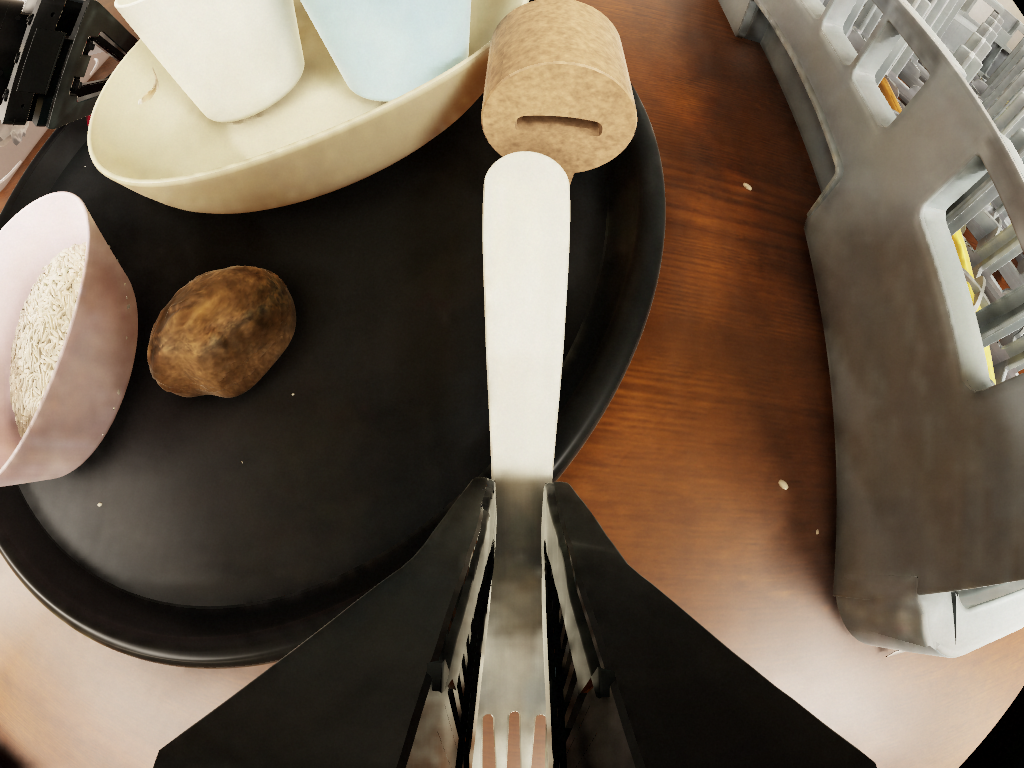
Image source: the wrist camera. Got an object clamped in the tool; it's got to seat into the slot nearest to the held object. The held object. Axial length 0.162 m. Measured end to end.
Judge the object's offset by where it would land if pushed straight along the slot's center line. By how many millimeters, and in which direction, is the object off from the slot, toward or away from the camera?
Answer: 4.9 mm away from the camera
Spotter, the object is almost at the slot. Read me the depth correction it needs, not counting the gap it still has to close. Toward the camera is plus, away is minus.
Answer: +4.9 mm
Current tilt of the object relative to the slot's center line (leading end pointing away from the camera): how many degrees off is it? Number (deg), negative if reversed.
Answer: -6
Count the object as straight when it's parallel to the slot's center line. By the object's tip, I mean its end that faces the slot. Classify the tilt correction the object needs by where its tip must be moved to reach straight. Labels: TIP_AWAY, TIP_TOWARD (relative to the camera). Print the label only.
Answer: TIP_AWAY
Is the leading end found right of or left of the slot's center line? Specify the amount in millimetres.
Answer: 8.6 mm left
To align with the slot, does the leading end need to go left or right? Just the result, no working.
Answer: Right
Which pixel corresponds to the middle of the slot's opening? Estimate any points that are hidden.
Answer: [559, 124]
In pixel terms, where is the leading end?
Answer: [527, 153]
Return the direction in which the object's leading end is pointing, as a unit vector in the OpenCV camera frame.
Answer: [0.03, -0.98, 0.19]
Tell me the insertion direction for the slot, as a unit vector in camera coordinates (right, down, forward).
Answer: [0.03, -0.96, 0.29]
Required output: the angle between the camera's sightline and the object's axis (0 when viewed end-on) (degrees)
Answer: 51
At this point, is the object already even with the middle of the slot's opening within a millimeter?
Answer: No
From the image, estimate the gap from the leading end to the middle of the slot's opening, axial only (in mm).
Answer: 6.5
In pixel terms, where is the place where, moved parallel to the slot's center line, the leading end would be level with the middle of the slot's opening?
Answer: [527, 137]
